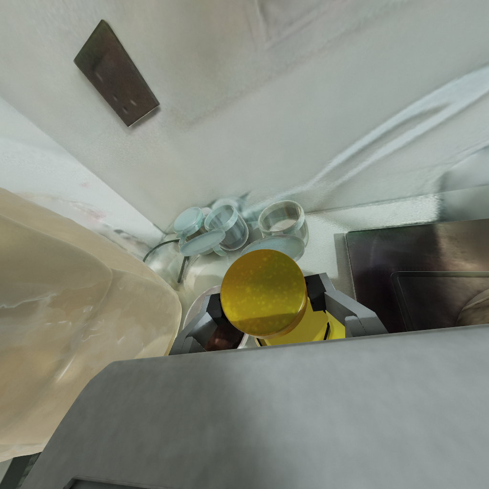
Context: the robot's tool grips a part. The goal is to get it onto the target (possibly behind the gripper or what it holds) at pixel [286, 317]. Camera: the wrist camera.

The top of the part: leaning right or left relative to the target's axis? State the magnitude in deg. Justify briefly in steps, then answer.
Lower end at [265, 294]
20 mm back along its center line: [259, 285]
If it were straight, that would be at [256, 283]
The difference has a component of 2.1 px right
At about 1.36 px/mm, that's 2.1 / 1.36 = 1.5 mm
Its top leans asin(1.5 / 20) = 4° that way, so its lower end points left
Final answer: right, 4°
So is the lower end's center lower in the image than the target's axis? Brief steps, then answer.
Lower end at [265, 294], target at [286, 317]
Gap along the axis ≈ 7.5 mm
Pushed straight on, it lands at [268, 297]
Its miss has a component of 22.6 px up in the image
Scale that way ≈ 1.31 px/mm
Offset = 22.6 / 1.31 = 17.3 mm
Final answer: no
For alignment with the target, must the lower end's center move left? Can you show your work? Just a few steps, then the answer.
Lower end at [265, 294], target at [286, 317]
Gap along the axis ≈ 7.5 mm
Pushed straight on, it lands at [268, 297]
Its miss has a component of 15.2 px left
Scale that way ≈ 1.26 px/mm
Offset = 15.2 / 1.26 = 12.1 mm
Final answer: no
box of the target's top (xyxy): [248, 280, 332, 369]
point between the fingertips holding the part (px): [263, 288]
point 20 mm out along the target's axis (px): [279, 309]
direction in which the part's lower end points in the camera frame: [0.34, 0.54, 0.77]
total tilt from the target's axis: 6°
